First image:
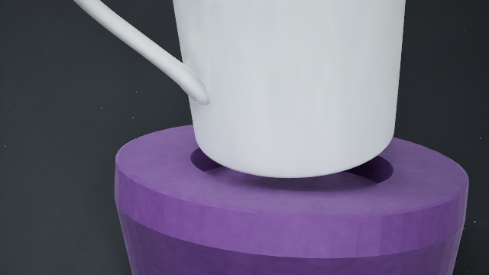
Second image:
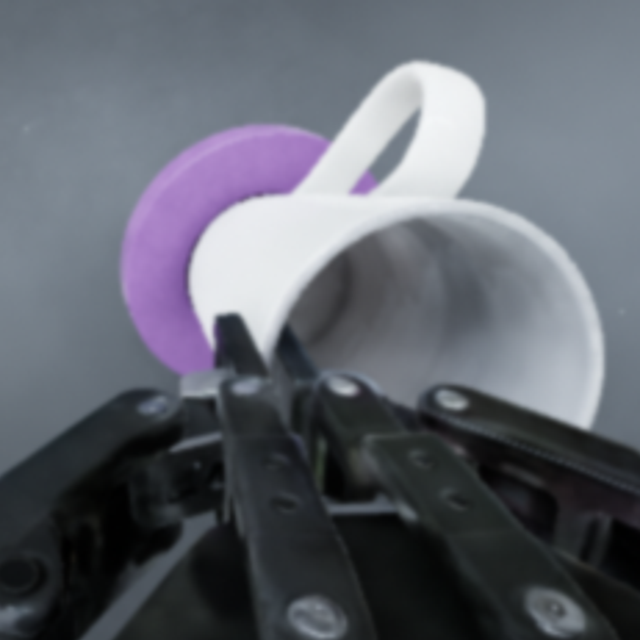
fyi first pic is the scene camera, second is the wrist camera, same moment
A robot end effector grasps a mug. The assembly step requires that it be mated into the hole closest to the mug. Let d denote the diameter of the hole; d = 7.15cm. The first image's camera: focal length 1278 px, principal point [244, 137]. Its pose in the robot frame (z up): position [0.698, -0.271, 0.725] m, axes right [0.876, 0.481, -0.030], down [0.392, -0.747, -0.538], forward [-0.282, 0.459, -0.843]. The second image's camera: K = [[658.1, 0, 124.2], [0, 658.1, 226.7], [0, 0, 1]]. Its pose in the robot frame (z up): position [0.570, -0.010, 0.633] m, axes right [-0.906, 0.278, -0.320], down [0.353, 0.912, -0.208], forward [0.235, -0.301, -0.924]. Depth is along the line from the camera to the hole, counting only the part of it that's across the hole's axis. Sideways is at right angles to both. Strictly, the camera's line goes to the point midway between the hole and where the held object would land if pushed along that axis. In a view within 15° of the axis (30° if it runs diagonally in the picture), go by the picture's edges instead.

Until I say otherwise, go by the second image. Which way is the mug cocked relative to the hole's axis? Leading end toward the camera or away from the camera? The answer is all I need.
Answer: Away
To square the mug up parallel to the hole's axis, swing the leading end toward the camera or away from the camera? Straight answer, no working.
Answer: Toward
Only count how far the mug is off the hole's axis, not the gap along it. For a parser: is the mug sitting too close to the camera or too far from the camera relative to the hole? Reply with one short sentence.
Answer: It is too close to the camera.
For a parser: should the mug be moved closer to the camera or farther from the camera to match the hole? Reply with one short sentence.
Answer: It should be moved farther from the camera.
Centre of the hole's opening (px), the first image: [291, 162]
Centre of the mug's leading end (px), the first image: [294, 131]
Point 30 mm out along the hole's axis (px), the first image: [297, 78]
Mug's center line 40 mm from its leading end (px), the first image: [290, 24]
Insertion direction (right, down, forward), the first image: [-0.05, 0.97, 0.24]
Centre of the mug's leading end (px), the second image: [269, 276]
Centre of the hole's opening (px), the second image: [263, 269]
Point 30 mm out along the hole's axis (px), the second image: [292, 299]
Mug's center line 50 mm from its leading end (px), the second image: [312, 304]
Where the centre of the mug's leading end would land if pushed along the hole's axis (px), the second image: [258, 265]
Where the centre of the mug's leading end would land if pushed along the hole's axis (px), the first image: [292, 164]
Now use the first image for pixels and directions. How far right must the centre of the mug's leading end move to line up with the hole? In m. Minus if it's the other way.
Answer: -0.0002
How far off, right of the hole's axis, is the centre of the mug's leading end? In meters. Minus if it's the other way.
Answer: 0.0002
